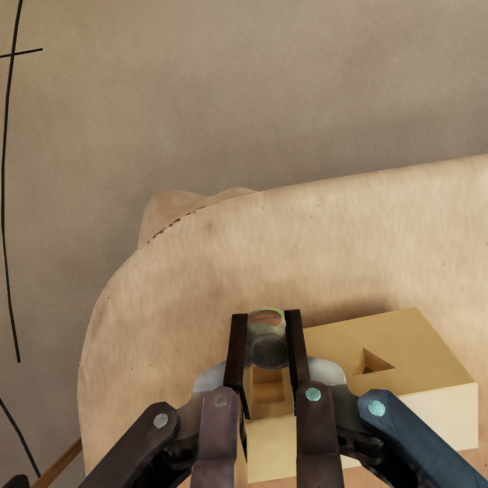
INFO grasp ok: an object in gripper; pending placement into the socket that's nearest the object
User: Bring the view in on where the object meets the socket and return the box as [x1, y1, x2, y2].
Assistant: [210, 270, 390, 450]
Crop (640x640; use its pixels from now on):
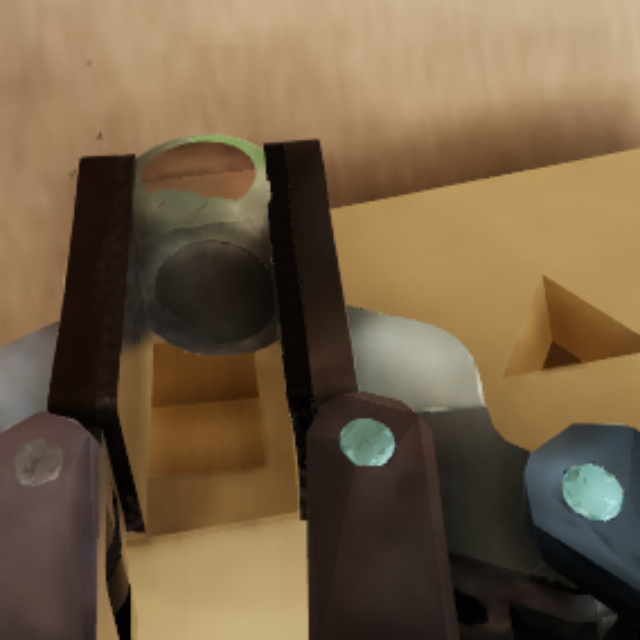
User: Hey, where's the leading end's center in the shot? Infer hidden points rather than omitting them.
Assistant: [225, 305]
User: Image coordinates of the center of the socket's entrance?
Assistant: [174, 404]
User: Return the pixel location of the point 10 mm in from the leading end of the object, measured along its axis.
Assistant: [209, 238]
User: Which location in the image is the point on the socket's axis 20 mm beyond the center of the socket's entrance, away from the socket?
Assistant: [137, 281]
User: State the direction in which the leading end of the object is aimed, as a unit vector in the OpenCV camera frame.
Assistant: [0.22, 0.90, 0.37]
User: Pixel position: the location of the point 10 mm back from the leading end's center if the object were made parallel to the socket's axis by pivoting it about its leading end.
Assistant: [207, 239]
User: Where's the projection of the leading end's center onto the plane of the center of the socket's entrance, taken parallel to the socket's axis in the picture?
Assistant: [249, 394]
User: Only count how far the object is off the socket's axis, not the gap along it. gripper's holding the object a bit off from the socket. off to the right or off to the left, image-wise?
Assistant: to the right
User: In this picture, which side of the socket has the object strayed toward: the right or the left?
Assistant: It has strayed toward the right.
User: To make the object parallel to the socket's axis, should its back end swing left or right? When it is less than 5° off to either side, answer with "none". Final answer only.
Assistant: none
